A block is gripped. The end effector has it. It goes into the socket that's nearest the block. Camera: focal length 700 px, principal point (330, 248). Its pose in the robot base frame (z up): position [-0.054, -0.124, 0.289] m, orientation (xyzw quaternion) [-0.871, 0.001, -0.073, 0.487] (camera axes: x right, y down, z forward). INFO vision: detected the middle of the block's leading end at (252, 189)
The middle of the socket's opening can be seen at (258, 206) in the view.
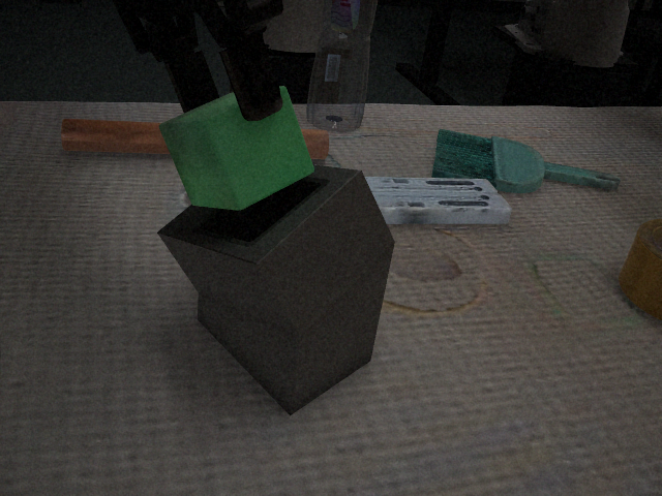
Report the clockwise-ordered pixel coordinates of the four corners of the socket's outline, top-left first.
(198, 228), (262, 174), (322, 183), (253, 244)
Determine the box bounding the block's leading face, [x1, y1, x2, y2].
[191, 169, 316, 212]
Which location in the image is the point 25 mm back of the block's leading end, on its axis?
(236, 148)
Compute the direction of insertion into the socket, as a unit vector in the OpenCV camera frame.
[0.40, 0.76, 0.51]
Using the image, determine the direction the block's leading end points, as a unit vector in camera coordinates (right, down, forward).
[0.30, 0.88, 0.37]
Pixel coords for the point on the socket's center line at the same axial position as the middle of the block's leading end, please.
(253, 196)
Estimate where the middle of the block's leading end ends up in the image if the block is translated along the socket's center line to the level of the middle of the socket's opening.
(258, 198)
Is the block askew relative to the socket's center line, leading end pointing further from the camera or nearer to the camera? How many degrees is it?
8.2° nearer
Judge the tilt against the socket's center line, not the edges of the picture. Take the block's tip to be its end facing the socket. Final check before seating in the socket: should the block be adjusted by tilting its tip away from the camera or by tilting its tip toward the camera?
It should be adjusted by tilting its tip 8.2° away from the camera.
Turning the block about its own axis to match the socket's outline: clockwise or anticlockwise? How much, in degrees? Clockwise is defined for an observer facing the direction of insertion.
0.7° clockwise
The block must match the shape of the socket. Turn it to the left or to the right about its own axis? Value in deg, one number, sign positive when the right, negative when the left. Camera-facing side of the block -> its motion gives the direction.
-0.7
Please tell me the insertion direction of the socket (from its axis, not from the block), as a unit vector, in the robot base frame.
[0.52, 0.00, -0.86]
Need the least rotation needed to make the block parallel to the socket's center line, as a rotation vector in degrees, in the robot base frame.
[9, -6, 5]
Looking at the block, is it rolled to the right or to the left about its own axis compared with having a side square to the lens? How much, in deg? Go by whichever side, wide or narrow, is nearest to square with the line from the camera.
29.0° right
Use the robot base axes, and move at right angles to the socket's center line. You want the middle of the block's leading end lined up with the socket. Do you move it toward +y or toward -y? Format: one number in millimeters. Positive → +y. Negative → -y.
-10
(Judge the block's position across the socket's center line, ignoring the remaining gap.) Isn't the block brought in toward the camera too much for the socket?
No
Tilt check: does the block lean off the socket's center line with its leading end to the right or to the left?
Left
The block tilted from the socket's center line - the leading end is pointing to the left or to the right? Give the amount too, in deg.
8.7° left
